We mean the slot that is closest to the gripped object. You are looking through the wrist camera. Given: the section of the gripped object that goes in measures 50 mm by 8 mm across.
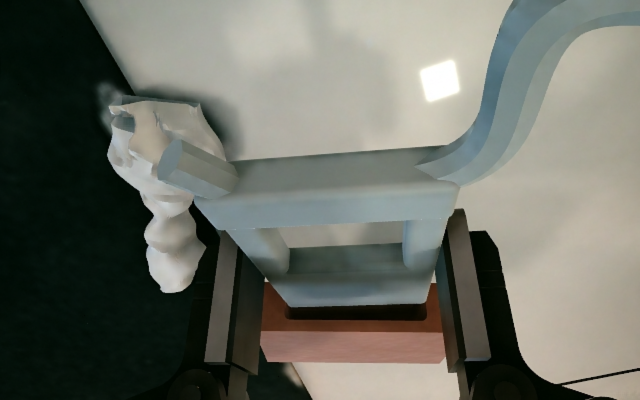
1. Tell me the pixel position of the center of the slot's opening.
(355, 305)
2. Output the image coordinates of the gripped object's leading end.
(355, 295)
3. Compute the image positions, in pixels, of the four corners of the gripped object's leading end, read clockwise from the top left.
(289, 287), (424, 282), (426, 304), (288, 308)
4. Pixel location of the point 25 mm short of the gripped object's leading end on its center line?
(350, 274)
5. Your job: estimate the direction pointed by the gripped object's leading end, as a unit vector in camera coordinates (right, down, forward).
[0.14, 0.45, 0.88]
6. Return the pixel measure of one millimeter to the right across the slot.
2.7
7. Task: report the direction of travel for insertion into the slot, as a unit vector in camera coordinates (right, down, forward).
[0.01, 0.55, 0.83]
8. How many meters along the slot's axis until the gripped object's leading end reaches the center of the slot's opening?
0.0056 m
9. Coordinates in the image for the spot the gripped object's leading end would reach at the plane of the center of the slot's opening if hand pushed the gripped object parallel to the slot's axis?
(355, 301)
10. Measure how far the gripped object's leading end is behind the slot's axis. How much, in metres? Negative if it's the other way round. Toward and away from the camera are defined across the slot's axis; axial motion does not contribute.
0.0018
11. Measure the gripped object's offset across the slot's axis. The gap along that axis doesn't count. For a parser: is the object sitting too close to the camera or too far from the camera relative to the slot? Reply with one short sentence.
It is too far from the camera.
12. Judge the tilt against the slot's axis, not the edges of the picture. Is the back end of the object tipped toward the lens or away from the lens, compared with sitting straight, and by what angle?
Toward the lens, 8°
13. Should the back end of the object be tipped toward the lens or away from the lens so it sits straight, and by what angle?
Away from the lens, 8°
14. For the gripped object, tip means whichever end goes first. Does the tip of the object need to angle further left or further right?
Further left
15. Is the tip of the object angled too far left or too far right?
Too far right
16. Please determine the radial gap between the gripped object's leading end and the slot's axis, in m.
0.0018 m
